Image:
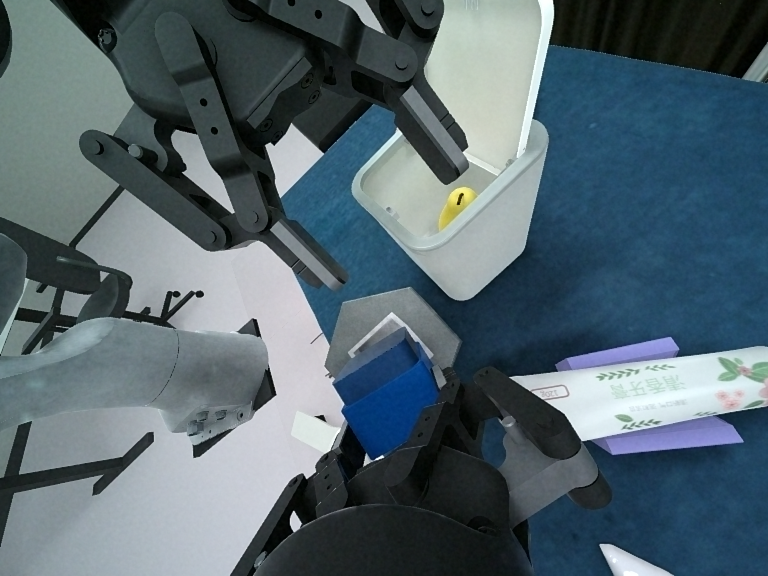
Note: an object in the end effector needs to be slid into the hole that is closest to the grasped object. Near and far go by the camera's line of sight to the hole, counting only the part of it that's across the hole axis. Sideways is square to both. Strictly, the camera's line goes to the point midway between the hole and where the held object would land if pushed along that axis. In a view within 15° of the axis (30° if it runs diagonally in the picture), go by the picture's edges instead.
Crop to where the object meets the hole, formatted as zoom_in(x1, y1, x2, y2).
zoom_in(270, 270, 460, 460)
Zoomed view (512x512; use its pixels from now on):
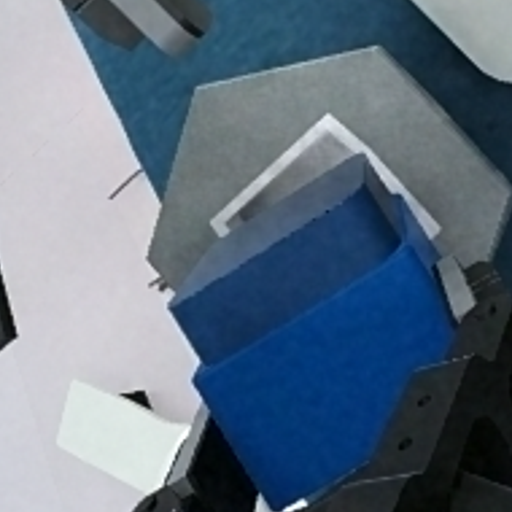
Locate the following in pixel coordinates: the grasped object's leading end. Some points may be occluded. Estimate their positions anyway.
[333, 267]
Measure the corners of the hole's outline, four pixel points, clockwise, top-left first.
[220, 226], [331, 125], [425, 228], [309, 328]
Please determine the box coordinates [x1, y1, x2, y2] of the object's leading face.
[228, 156, 459, 381]
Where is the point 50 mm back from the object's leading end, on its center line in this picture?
[324, 331]
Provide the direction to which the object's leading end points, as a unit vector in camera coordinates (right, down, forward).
[0.08, -0.01, 1.00]
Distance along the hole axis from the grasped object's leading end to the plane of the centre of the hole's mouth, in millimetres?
Can't tell exactly at this size: roughly 39 to 70 mm. A closer look would help.
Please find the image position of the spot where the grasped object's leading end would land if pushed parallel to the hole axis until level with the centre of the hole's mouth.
[352, 215]
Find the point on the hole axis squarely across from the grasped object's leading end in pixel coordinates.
[291, 282]
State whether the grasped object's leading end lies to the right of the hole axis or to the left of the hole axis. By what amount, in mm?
right, 10.3 mm
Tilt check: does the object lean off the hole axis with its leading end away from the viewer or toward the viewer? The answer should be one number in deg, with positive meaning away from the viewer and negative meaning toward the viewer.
2.8
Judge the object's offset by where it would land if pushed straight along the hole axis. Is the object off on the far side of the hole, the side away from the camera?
No
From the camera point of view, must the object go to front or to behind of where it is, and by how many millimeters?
To behind, 11.2 mm
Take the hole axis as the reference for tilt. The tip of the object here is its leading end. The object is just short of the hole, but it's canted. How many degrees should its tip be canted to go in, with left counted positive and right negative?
-4.2°
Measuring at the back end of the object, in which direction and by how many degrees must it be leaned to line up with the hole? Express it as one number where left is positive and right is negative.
+4.2°
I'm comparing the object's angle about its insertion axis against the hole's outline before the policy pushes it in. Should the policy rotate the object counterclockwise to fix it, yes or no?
Yes.
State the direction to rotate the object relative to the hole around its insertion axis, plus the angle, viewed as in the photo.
counterclockwise, 10.2°
